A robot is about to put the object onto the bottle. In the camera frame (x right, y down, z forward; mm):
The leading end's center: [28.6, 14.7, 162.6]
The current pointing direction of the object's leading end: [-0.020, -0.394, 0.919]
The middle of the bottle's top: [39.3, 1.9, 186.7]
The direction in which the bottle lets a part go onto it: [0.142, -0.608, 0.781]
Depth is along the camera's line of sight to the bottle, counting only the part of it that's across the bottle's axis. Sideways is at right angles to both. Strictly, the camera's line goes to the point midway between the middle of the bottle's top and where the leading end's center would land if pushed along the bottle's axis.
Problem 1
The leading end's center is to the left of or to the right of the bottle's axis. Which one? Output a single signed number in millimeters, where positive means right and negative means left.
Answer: -6.1
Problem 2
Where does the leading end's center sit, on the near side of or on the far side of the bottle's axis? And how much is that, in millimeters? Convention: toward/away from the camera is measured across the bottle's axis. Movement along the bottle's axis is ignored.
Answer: Near side, 5.6 mm
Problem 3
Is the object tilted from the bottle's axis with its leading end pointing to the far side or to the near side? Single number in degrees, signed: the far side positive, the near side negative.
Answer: 14
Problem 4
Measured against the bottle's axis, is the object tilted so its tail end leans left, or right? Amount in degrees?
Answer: Right, 11°
